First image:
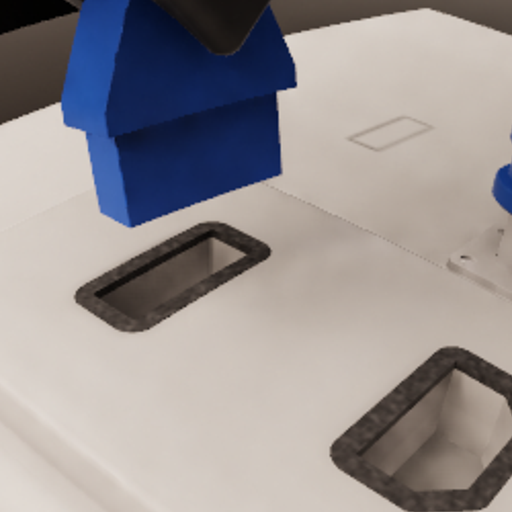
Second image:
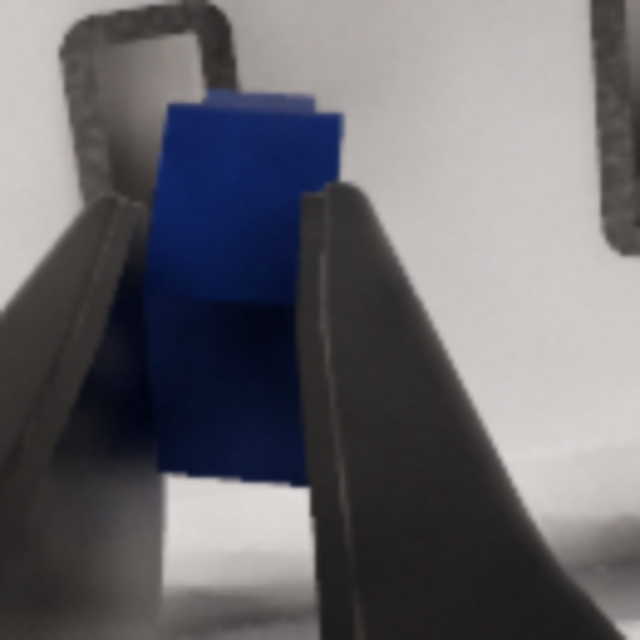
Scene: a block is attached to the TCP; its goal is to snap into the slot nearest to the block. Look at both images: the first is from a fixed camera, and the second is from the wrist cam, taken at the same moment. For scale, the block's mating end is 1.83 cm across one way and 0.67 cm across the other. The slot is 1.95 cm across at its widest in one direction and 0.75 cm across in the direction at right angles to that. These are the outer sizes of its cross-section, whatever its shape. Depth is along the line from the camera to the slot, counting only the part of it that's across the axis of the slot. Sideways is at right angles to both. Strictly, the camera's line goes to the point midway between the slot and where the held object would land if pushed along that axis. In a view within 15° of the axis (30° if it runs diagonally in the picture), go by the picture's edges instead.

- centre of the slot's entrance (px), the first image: (176, 270)
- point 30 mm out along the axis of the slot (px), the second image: (215, 315)
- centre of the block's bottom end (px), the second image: (250, 235)

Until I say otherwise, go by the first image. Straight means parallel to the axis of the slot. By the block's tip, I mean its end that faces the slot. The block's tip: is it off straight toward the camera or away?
Toward, by 8°.

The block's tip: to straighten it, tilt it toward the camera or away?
Away, by 8°.
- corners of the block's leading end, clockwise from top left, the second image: (206, 89), (316, 96), (292, 374), (189, 365)
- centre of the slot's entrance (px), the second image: (164, 176)

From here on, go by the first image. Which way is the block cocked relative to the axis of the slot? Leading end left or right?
right
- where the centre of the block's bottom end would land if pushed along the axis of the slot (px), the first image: (193, 289)
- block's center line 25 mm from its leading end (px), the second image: (227, 385)
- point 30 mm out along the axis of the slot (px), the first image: (176, 17)

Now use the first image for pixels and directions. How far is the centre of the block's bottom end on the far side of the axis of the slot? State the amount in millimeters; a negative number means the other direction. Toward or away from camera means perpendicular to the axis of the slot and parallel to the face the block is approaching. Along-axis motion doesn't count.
-4

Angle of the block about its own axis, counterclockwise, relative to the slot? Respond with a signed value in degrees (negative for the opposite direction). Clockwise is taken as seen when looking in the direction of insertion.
-11

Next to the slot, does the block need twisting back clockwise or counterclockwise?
counterclockwise
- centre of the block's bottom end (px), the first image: (192, 191)
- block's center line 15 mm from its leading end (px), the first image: (176, 49)
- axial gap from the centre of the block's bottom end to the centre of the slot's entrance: 12 mm
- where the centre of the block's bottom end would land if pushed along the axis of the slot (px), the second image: (226, 185)
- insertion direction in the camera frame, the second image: [-0.02, -0.33, 0.95]

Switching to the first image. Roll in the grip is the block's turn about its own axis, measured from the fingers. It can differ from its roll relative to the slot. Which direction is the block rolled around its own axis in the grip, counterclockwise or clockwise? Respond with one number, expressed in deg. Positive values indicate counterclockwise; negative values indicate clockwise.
-7
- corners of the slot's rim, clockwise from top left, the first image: (91, 294), (212, 228), (255, 250), (134, 321)
